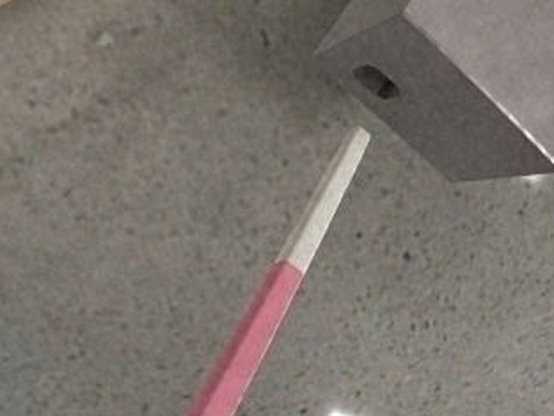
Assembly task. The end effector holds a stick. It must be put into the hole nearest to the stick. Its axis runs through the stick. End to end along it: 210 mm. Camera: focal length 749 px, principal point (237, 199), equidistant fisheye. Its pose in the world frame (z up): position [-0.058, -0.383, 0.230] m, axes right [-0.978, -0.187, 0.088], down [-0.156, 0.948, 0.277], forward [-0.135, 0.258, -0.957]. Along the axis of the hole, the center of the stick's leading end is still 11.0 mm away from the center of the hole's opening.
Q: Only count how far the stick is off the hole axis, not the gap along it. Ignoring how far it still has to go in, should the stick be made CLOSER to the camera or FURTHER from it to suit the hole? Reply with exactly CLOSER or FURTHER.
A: CLOSER
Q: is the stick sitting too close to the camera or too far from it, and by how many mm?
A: too far from the camera, 3.5 mm
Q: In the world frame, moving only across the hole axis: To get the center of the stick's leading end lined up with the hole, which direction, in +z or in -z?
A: +z
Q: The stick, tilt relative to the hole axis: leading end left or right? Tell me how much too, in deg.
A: Left, 4 deg
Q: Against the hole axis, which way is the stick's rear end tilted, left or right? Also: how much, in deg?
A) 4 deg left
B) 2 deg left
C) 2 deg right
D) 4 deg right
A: D
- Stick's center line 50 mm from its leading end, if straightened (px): (241, 313)
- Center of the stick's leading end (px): (361, 131)
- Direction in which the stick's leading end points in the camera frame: [0.45, -0.75, 0.48]
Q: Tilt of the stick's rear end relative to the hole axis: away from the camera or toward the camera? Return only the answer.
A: Toward
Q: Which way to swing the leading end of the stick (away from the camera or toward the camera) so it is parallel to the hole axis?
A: Toward
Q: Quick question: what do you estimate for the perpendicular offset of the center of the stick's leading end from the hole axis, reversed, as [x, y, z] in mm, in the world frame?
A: [3.2, -2.8, 2.0]
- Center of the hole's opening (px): (376, 82)
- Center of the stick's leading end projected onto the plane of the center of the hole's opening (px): (384, 95)
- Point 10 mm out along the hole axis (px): (354, 115)
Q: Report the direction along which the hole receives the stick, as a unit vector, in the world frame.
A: [-0.45, -0.80, -0.39]
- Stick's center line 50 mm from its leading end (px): (267, 309)
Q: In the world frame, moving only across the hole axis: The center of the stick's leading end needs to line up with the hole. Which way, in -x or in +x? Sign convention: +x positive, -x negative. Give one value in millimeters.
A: 3.2
